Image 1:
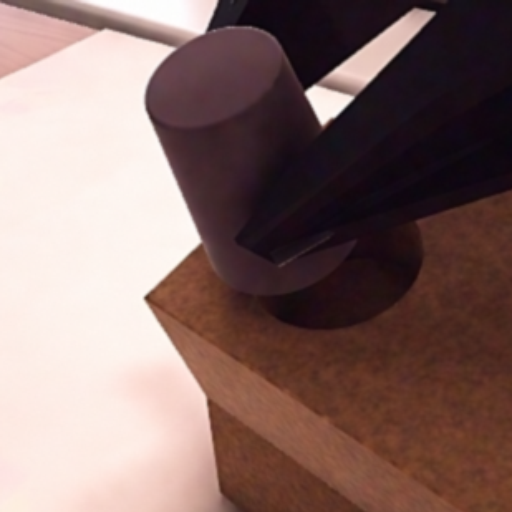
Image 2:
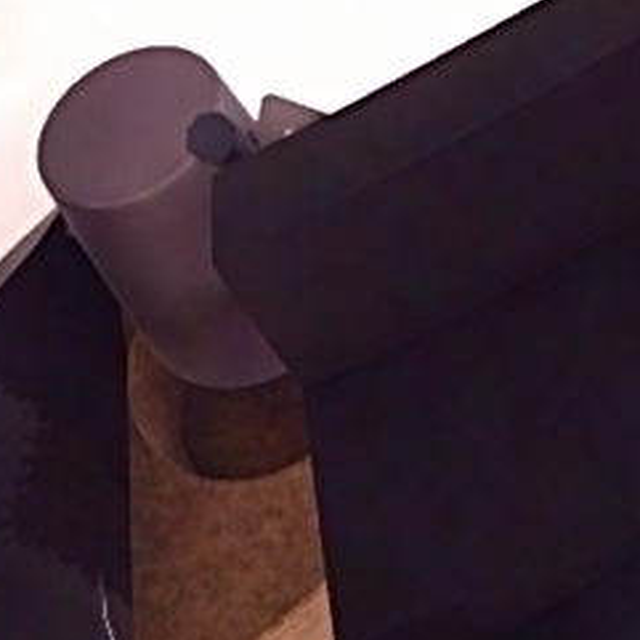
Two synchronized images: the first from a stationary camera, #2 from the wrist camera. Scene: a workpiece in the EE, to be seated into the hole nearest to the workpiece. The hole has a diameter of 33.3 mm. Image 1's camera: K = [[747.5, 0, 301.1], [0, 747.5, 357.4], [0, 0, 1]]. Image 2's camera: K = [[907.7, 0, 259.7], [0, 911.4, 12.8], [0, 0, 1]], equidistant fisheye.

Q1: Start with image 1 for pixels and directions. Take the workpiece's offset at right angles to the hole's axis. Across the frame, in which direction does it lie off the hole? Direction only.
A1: left
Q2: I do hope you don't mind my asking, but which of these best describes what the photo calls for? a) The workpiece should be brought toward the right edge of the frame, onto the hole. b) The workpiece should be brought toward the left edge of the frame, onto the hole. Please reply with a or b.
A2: a
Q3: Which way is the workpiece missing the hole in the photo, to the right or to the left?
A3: It's missing it to the left.
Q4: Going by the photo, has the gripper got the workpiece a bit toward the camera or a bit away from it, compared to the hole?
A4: A bit away from the camera, 3 mm.
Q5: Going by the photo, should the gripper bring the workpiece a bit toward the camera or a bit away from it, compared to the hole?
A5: A bit toward the camera, 3 mm.
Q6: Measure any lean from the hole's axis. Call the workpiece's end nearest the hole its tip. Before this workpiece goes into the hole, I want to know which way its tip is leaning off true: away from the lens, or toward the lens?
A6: Away from the lens
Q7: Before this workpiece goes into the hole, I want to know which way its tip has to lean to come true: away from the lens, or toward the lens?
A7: Toward the lens
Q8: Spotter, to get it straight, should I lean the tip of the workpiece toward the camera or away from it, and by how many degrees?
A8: Toward the camera, 2.0°
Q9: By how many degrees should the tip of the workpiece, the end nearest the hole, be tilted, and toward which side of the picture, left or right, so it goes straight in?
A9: 4.0° to the left
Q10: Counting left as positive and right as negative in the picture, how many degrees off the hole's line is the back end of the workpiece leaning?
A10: 4.0°
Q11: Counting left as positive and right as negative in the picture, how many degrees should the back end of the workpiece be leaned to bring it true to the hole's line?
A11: -4.0°
